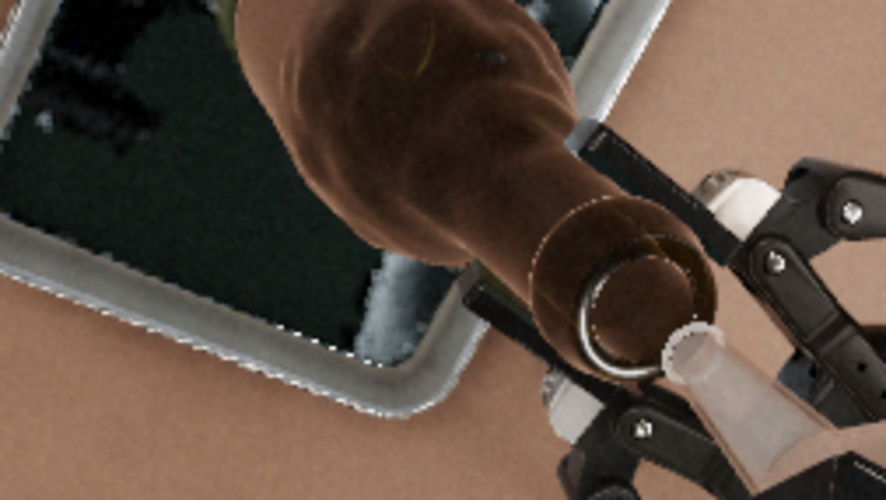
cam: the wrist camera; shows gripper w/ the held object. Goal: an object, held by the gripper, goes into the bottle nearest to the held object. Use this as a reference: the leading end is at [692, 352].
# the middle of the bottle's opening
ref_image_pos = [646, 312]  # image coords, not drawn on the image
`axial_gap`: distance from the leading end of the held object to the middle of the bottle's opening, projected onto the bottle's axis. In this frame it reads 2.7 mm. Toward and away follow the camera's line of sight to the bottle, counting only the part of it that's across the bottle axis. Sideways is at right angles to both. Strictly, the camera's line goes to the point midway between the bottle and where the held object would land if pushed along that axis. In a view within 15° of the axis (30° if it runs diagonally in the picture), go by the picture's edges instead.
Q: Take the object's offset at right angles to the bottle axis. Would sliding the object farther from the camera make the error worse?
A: Yes
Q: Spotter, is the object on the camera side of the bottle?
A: No
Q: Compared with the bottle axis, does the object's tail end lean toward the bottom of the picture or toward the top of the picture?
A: Down
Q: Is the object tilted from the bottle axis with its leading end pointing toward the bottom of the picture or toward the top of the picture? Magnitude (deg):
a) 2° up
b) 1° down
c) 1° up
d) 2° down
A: a
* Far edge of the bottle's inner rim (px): [681, 344]
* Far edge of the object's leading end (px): [712, 370]
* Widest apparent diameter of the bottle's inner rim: 115 px
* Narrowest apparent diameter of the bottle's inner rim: 96 px
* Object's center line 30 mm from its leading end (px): [768, 434]
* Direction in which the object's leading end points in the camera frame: [-0.34, -0.48, 0.81]
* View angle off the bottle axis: 32°
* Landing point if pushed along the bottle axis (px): [686, 346]
